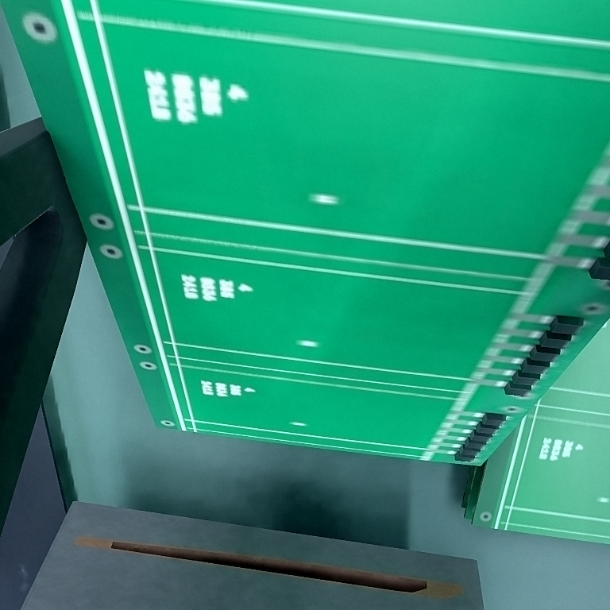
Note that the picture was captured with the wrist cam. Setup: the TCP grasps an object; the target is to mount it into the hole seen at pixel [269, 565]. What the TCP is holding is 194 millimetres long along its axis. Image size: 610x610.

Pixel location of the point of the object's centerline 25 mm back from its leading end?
(326, 403)
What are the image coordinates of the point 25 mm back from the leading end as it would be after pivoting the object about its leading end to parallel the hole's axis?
(331, 365)
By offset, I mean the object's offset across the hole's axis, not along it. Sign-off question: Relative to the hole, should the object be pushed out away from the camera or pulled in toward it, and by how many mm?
In toward the camera, 13.3 mm
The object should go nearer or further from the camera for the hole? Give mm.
Nearer, 13.3 mm.
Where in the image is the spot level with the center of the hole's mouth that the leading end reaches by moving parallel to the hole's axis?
(304, 527)
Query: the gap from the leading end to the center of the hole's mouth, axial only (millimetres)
31.3
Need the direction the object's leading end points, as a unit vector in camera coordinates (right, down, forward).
[-0.05, 0.53, 0.85]
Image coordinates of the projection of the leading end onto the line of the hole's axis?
(280, 480)
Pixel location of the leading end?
(318, 444)
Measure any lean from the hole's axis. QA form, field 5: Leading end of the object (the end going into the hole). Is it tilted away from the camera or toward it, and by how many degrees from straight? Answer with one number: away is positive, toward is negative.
25°
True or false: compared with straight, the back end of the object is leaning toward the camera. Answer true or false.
true
